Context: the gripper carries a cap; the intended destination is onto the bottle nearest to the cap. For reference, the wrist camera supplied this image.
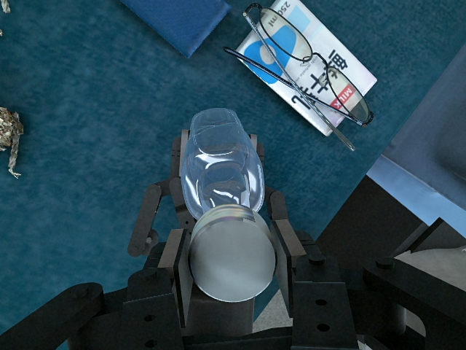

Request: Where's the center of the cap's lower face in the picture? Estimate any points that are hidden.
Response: [231, 242]

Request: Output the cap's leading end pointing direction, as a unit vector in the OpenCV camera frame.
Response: [-0.04, -0.22, 0.97]

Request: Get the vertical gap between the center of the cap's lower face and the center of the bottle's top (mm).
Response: 44

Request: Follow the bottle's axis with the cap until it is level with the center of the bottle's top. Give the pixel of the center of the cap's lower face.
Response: [225, 201]

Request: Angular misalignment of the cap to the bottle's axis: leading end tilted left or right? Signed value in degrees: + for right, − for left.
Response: 1

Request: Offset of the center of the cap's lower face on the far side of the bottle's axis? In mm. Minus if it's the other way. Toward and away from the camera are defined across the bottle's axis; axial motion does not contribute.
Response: -2

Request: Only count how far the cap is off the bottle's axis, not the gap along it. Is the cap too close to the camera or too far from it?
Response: Too close

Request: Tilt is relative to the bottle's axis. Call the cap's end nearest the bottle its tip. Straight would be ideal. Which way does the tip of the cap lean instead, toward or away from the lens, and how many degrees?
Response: Away from the lens, 7°

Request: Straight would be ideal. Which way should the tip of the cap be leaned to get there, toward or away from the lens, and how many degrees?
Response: Toward the lens, 7°
